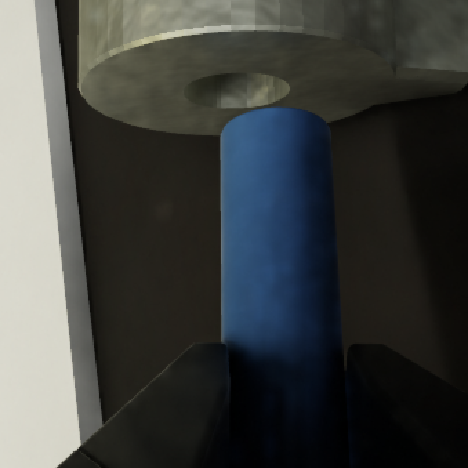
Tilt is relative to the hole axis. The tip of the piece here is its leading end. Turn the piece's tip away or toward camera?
toward
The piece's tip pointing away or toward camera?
away
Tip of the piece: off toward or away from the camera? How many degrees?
Away, 13°
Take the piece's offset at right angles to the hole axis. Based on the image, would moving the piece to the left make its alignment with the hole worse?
No
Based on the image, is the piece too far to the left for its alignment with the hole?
No
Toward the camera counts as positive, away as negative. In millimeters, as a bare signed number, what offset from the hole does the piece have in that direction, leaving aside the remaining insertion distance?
7.4
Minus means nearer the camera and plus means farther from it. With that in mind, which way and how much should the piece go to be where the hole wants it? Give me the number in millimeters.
+7.4 mm
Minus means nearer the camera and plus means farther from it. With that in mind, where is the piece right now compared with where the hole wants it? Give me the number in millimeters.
-7.4 mm
